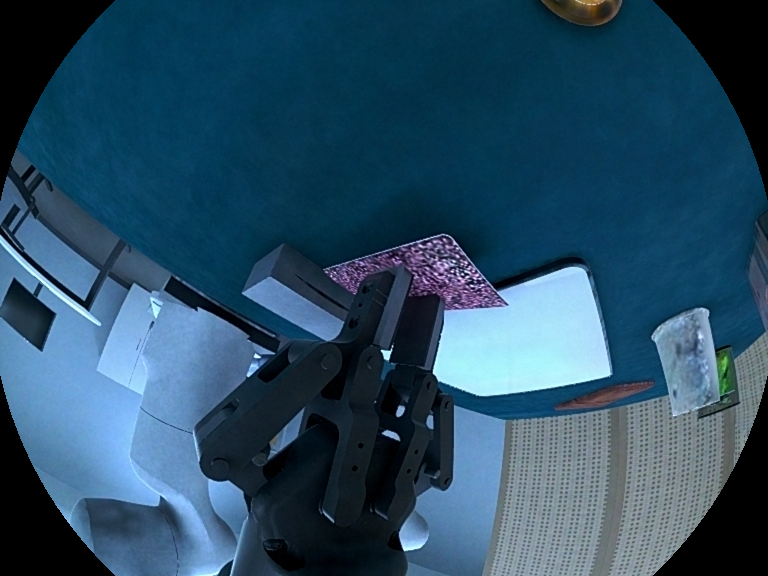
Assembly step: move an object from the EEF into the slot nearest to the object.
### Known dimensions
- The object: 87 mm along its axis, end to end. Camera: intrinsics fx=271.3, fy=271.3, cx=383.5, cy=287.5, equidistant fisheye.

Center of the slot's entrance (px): (329, 298)
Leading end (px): (357, 294)
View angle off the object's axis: 36°
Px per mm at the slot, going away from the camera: 1.1
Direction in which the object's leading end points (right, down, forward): [-0.66, 0.10, 0.74]
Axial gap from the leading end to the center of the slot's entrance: 17.9 mm
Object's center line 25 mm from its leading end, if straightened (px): (388, 285)
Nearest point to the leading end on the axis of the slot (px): (347, 293)
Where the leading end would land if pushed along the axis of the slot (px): (338, 300)
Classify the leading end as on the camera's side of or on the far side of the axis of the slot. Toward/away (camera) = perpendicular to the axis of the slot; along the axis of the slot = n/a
Far side
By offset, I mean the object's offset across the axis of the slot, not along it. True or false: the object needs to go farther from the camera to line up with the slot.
False
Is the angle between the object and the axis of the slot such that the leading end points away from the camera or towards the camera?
Away
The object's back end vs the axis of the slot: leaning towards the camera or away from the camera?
Towards
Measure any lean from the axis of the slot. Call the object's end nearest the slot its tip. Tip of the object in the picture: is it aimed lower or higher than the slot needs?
higher
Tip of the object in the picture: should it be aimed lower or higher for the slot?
lower
